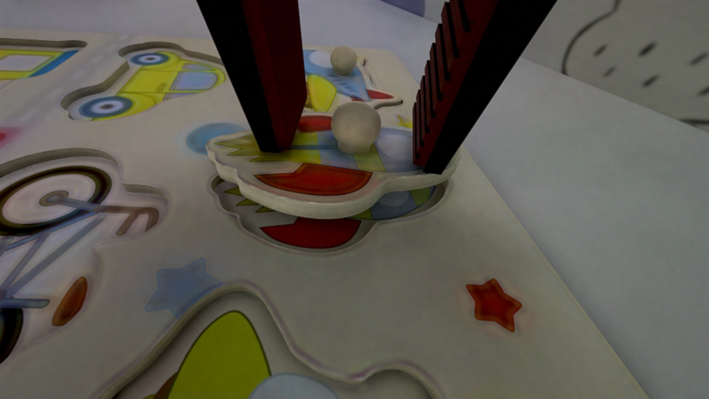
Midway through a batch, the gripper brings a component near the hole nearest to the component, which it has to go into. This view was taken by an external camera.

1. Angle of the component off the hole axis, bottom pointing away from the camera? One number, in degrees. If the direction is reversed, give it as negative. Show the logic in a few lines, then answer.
Bottom at (341, 161)
10 mm back along its center line: (344, 128)
If it were straight, that would be at (344, 130)
The difference has a component of 2.2 px away from the camera
At about 2.1 px/mm, that's 2.2 / 2.1 = 1.0 mm
Its back end leans asin(1.0 / 10) = 6° that way, so its bottom points toward the camera
Answer: -6
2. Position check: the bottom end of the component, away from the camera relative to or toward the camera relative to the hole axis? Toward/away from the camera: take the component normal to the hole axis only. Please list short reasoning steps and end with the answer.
Bottom at (341, 161), hole at (336, 183)
Gap along the axis ≈ 8.1 mm
Pushed straight in, it lands at (339, 182)
Its miss has a component of 1.7 px away from the camera
Scale that way ≈ 2.24 px/mm
Offset = 1.7 / 2.24 = 0.8 mm
Answer: Away
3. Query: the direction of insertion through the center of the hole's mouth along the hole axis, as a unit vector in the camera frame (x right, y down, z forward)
[-0.11, 0.69, 0.72]
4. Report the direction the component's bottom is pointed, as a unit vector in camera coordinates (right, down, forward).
[-0.10, 0.76, 0.64]
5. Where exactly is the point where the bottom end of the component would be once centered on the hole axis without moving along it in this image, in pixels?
(338, 162)
